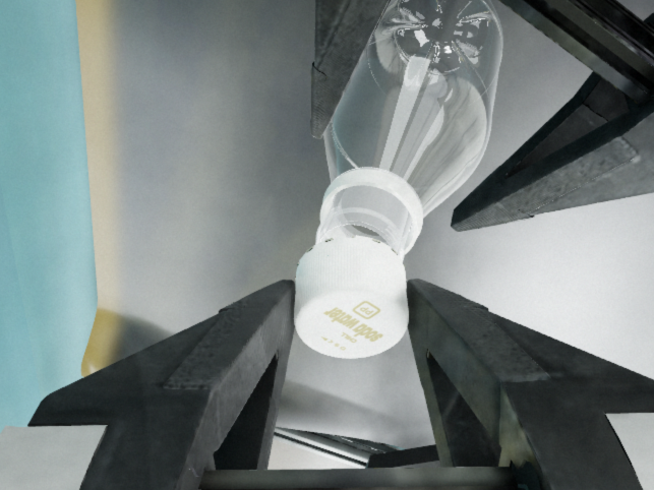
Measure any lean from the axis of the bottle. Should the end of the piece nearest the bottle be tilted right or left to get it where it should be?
right

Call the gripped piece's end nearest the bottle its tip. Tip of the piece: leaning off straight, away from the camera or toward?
Toward

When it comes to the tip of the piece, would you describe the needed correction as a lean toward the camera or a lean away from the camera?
Away

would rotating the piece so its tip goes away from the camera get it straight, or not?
yes

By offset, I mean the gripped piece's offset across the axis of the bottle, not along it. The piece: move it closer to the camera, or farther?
Closer

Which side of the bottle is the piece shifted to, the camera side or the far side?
The far side, 1.6 mm.

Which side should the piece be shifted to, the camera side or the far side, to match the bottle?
The camera side, 1.6 mm.
